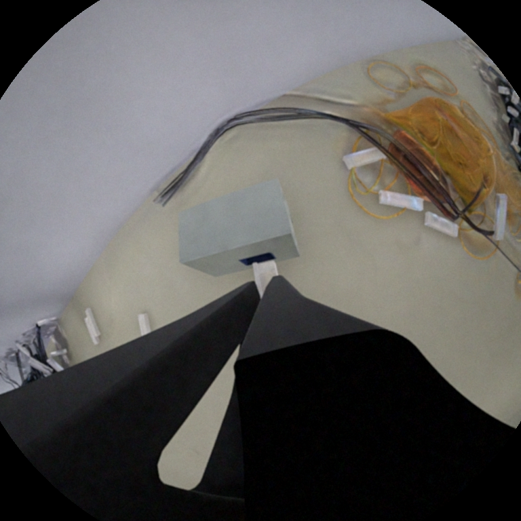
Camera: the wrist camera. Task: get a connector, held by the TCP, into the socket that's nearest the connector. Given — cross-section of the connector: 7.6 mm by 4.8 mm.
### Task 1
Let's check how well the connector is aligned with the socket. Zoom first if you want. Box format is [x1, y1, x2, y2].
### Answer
[230, 200, 330, 300]
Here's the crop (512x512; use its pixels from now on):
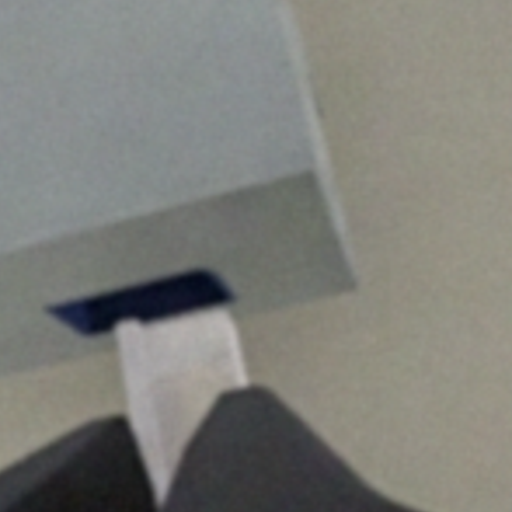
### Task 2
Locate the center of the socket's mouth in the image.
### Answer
(144, 304)
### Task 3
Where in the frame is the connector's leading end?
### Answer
(175, 320)
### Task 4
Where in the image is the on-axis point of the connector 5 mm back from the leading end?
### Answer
(188, 388)
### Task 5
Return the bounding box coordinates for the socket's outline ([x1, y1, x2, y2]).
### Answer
[49, 268, 231, 336]
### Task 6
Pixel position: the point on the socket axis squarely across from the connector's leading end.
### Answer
(154, 361)
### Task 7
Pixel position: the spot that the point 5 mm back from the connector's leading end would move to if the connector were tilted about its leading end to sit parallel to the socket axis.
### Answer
(187, 388)
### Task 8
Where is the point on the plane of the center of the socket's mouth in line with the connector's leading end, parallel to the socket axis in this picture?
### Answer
(163, 257)
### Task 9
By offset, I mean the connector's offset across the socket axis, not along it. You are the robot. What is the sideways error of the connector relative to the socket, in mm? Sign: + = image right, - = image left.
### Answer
+2.1 mm
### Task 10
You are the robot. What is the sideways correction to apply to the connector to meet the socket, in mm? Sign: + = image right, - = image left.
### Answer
-2.1 mm
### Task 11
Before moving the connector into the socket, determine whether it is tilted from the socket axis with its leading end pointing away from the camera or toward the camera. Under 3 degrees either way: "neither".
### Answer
neither
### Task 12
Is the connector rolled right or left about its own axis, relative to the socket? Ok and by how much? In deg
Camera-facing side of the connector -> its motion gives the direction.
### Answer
3.0 degrees right
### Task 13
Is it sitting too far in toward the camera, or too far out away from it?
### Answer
Too far in toward the camera
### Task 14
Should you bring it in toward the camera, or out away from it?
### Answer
Out away from it
